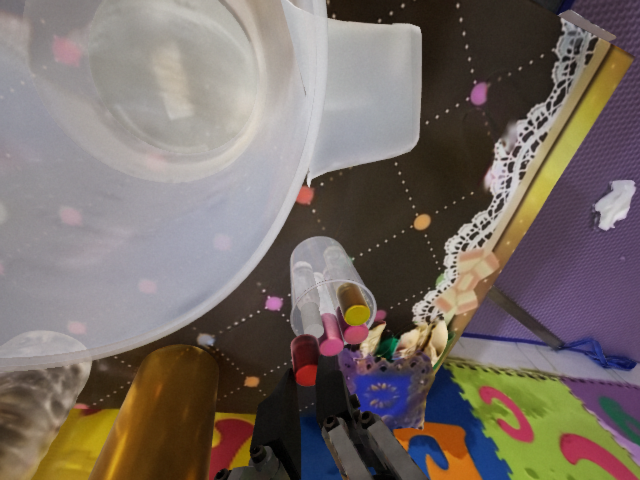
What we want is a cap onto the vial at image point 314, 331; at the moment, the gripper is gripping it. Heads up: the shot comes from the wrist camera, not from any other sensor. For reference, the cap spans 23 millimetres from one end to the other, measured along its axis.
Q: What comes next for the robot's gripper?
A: Move the cap 7.1 mm right and 2.2 mm towards the camera. Then slide it straight on.
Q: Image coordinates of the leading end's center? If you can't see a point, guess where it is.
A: (304, 344)
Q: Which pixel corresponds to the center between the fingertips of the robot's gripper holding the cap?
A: (308, 363)
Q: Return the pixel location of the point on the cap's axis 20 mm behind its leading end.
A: (309, 371)
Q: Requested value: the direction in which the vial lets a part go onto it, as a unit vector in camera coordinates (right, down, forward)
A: [-0.16, -0.47, 0.87]
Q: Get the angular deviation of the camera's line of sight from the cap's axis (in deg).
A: 47 degrees
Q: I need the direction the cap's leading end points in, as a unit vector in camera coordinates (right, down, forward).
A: [-0.17, -0.46, 0.87]
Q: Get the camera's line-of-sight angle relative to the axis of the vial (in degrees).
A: 45 degrees
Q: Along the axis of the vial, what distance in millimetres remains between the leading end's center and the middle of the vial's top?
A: 6.4 mm
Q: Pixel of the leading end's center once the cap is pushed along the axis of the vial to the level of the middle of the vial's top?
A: (303, 336)
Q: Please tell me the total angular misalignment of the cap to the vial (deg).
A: 1 degree
